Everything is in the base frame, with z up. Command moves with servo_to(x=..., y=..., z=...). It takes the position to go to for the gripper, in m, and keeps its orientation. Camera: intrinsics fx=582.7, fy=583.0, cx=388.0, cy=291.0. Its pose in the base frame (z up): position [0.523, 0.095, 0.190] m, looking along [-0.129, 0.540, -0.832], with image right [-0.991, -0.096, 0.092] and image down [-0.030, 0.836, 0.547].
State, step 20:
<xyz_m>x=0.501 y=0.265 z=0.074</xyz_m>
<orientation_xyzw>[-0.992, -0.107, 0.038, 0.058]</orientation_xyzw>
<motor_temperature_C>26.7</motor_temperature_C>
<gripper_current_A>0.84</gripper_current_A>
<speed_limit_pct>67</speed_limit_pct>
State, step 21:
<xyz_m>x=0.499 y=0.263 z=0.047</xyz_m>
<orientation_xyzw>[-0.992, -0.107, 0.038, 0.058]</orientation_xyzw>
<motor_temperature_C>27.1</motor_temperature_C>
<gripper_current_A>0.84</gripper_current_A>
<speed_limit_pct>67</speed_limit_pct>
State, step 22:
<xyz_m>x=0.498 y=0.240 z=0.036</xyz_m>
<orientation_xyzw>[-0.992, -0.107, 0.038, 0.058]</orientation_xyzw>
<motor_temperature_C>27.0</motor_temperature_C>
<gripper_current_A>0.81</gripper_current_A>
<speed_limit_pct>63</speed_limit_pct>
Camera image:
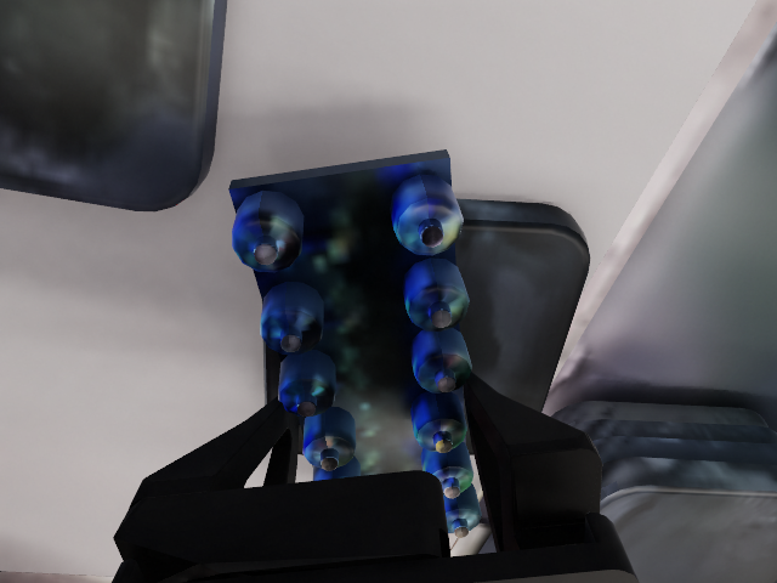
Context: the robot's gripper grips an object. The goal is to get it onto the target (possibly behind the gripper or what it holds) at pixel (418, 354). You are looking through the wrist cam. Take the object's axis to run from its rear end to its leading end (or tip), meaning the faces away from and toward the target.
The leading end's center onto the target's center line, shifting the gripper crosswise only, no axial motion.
servo_to(x=0.481, y=0.237, z=0.036)

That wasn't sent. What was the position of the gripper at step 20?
x=0.501 y=0.265 z=0.074
